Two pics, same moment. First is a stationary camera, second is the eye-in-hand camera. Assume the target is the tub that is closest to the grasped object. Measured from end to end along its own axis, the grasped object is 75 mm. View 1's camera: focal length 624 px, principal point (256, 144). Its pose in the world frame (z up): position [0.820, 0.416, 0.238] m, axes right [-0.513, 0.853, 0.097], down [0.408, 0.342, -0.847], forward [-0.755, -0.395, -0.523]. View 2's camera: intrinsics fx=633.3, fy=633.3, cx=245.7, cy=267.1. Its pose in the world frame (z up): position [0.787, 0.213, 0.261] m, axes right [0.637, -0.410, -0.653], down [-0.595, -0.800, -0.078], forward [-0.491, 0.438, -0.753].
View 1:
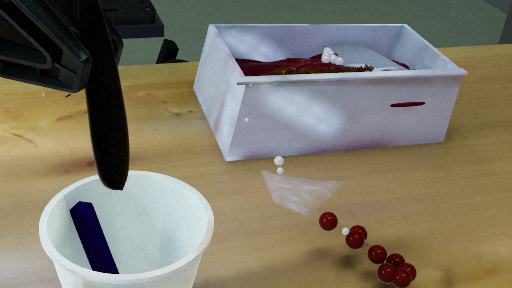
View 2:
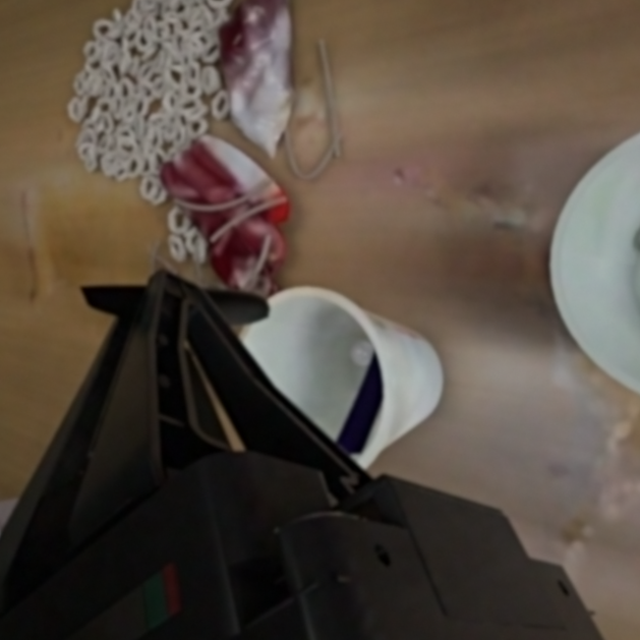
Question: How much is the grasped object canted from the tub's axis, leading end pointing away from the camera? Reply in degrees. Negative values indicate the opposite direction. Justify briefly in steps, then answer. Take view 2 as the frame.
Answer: If it were straight, the grasped object would be seen about 39° from end-on
It's seen about 34° from end-on
Its rear end leans 39 - 34 = 5° toward the camera, so its leading end points away from the camera
Final answer: 5

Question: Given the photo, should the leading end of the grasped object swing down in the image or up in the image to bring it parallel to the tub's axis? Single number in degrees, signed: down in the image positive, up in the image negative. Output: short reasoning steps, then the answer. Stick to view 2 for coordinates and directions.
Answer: Leading end at (263, 311)
50 mm back along its center line: (157, 304)
If it were straight, that would be at (144, 306)
The difference has a component of 1.1 px up in the image
At about 3.81 px/mm, that's 1.1 / 3.81 = 0.3 mm
Its rear end leans asin(0.3 / 50) = 0° that way
Final answer: 0

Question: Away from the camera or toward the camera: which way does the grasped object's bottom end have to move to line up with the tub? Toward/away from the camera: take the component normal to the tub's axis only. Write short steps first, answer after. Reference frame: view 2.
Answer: View 2: leading end at (263, 311), tub at (303, 385)
View 1: leading end at (116, 187), tub at (128, 219)
Let g be the gap along the axis, d the offset away from view 2's camera, and s the offset downward in view 2
s ≈ -26.0 mm
In view 2 it looks 9.8 mm out along the axis: 0.59 g + 0.81 d + 0.07 s = 9.8
In view 1 it looks -4.1 mm across the axis (right is positive): 0.95 d - 0.32 s = -4.1
Solving: g = 37.6 mm, d = -13.1 mm
Final answer: Away
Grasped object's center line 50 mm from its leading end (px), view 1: (99, 63)
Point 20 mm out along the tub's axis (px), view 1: (128, 181)
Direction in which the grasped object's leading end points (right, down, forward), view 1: [-0.02, 0.82, 0.57]
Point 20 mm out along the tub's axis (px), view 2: (270, 388)
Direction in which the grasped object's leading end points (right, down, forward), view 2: [0.58, 0.09, 0.81]
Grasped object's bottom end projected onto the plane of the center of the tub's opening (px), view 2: (329, 313)
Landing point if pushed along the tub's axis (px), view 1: (118, 265)

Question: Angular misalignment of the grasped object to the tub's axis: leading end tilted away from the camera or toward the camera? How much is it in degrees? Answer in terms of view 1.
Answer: Away, 2 deg

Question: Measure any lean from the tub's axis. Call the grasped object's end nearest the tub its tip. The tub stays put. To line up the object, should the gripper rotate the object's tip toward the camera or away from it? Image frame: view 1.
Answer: Rotate the tip 2° toward the camera.
